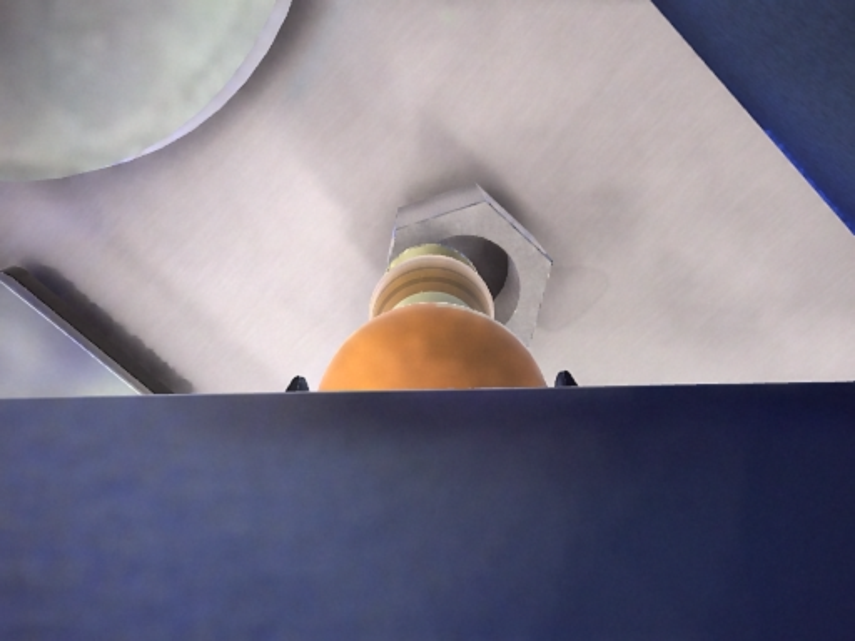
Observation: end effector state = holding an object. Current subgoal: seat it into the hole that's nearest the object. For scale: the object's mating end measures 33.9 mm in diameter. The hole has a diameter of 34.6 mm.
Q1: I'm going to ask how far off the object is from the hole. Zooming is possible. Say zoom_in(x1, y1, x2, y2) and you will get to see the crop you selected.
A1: zoom_in(280, 150, 570, 440)
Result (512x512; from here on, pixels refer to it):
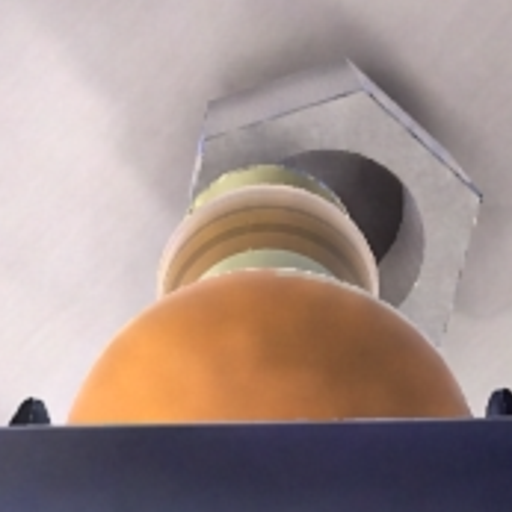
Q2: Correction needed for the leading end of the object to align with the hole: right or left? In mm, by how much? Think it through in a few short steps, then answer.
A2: Leading end at (266, 251), hole at (325, 246)
Gap along the axis ≈ 7.5 mm
Pushed straight in, it lands at (265, 239)
Its miss has a component of 57.9 px left
Scale that way ≈ 5.74 px/mm
Offset = 57.9 / 5.74 = 10.1 mm
Answer: 10.1 mm right
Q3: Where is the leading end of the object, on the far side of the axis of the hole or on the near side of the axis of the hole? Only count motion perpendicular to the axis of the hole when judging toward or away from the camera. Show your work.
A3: Leading end at (266, 251), hole at (325, 246)
Gap along the axis ≈ 7.5 mm
Pushed straight in, it lands at (265, 239)
Its miss has a component of 16.8 px to the near side
Scale that way ≈ 5.48 px/mm
Offset = 16.8 / 5.48 = 3.1 mm
Answer: Near side
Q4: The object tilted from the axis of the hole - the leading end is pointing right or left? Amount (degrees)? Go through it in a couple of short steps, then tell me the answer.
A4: Leading end at (266, 251)
50 mm back along its center line: (268, 361)
If it were straight, that would be at (275, 357)
The difference has a component of 7.6 px left
At about 7.62 px/mm, that's 7.6 / 7.62 = 1.0 mm
Its rear end leans asin(1.0 / 50) = 1° that way, so its leading end points right
Answer: 1 degree right
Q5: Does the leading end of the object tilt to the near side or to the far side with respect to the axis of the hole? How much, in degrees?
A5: 1 degree to the near side
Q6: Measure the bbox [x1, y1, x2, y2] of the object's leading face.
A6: [178, 165, 355, 333]
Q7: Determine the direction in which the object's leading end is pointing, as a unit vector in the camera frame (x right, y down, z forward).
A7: [0.00, -0.33, 0.94]
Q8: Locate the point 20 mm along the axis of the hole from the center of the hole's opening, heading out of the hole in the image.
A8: (334, 280)
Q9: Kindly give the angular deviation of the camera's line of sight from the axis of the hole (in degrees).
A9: 16
